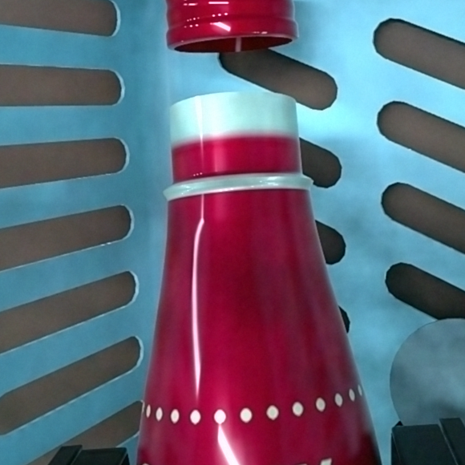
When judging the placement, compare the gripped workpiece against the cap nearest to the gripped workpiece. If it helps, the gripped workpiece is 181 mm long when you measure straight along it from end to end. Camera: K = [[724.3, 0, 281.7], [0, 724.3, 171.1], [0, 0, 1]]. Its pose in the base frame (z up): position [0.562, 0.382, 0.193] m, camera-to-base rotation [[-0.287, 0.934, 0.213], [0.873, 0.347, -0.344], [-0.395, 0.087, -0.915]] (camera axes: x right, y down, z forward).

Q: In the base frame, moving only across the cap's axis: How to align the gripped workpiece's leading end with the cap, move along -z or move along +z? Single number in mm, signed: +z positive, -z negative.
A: -15.5

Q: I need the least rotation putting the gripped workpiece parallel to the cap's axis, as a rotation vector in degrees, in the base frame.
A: [-4, 9, -4]

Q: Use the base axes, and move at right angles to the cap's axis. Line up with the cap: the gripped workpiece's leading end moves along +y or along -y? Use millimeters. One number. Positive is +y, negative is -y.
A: -5.7

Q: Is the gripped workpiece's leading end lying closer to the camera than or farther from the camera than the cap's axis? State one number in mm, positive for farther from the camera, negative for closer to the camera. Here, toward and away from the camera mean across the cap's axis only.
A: -16.7

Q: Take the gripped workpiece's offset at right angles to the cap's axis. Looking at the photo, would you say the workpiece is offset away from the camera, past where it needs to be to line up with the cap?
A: No

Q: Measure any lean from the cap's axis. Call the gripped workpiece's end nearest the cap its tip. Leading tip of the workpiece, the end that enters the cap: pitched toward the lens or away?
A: Away

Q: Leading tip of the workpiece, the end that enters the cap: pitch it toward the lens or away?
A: Toward the lens

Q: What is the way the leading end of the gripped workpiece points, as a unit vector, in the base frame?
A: [-0.87, -0.46, -0.17]

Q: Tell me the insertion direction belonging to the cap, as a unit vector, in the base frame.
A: [-0.92, -0.40, 0.00]
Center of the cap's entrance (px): (233, 45)
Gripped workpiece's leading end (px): (232, 107)
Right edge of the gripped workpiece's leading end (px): (296, 103)
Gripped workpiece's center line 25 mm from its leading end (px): (240, 217)
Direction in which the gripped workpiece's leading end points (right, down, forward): [-0.08, -0.99, 0.13]
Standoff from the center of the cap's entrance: 15.9 mm
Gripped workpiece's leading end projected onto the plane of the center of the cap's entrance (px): (226, 36)
